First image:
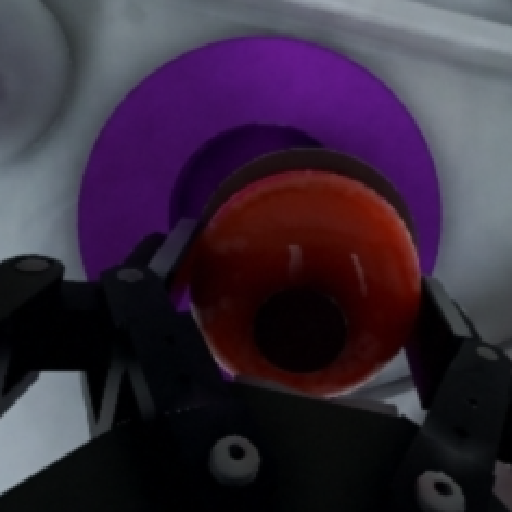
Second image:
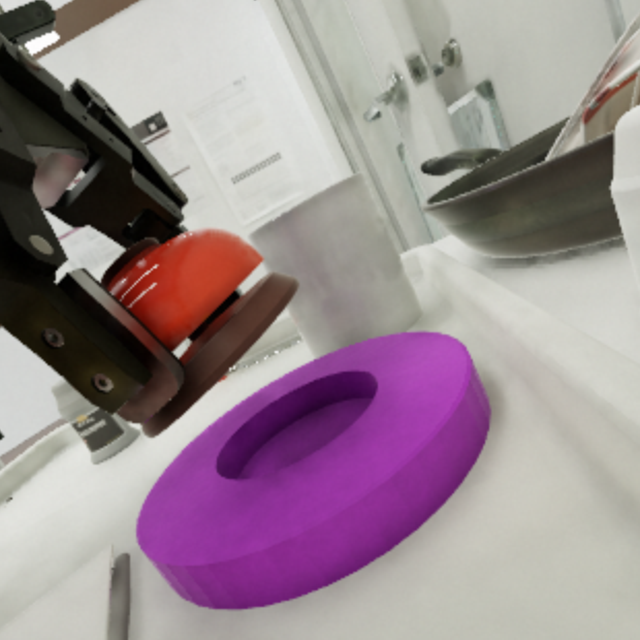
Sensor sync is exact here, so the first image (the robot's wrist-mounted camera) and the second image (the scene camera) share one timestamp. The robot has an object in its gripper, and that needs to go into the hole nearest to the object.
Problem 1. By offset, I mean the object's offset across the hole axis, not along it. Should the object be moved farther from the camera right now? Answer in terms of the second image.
Yes
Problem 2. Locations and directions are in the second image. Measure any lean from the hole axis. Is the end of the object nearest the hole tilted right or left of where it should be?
right
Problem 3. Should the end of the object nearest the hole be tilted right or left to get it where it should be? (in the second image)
left
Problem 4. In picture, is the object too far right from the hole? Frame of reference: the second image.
No
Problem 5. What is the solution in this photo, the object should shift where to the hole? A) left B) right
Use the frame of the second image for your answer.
B
